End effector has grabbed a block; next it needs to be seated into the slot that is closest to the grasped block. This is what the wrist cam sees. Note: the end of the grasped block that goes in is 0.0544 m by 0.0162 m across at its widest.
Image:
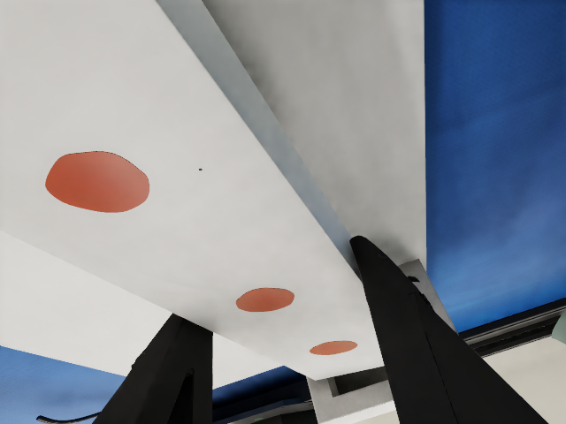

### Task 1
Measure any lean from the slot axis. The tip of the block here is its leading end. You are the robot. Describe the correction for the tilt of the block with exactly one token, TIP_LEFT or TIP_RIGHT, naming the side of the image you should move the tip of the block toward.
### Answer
TIP_LEFT
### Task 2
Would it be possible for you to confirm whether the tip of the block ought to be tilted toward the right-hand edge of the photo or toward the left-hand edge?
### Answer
It ought to be tilted toward the left-hand edge.
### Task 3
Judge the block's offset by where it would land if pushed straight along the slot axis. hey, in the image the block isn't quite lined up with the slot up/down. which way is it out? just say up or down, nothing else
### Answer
up
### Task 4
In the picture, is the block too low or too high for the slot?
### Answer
It's too high in the picture.
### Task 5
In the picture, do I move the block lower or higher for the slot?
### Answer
Move it lower in the picture.
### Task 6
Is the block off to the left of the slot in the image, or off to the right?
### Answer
It's off to the left.
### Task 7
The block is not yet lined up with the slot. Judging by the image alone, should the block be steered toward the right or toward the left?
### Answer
Toward the right
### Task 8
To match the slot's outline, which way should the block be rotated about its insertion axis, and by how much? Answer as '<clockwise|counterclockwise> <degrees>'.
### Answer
counterclockwise 7
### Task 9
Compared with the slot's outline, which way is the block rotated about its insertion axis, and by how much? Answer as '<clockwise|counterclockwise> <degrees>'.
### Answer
clockwise 7
